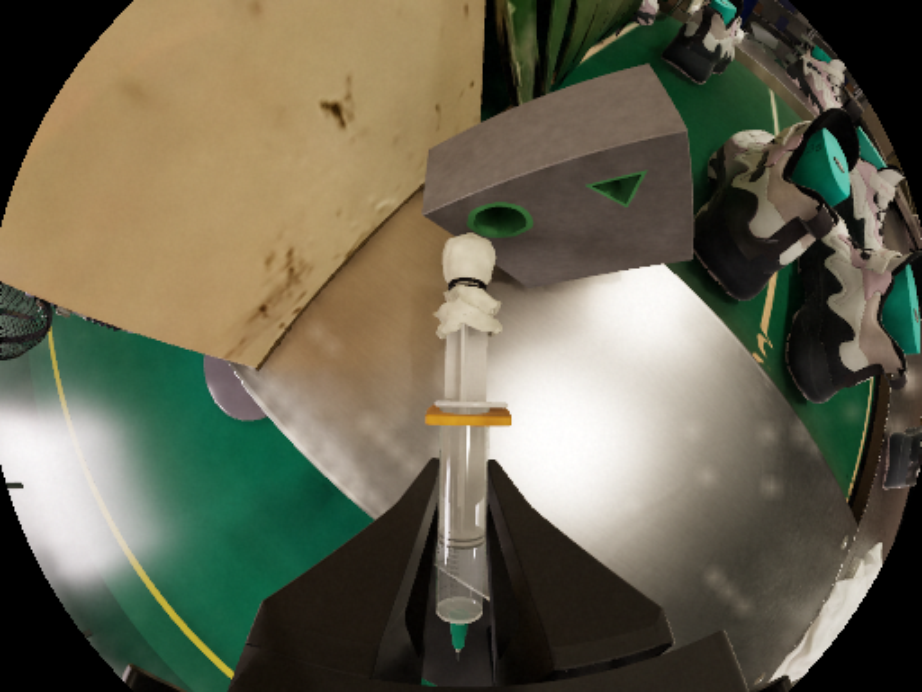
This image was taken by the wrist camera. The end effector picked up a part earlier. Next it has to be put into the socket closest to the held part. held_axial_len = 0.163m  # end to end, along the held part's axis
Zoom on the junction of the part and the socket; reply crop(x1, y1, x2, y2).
crop(340, 130, 660, 450)
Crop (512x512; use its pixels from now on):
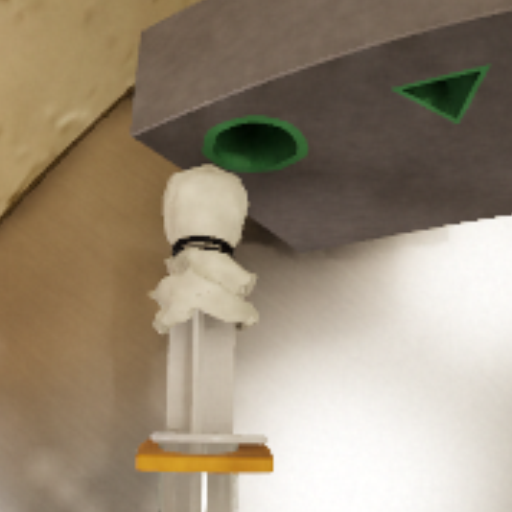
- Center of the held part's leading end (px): [206, 175]
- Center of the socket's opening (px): [255, 147]
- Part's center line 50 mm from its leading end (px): [202, 392]
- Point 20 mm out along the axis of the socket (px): [257, 222]
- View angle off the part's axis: 60°
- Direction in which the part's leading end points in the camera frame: [0.02, -0.98, 0.20]
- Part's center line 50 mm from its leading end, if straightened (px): [202, 392]
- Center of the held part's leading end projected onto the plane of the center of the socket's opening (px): [206, 147]
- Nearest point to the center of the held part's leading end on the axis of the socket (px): [256, 175]
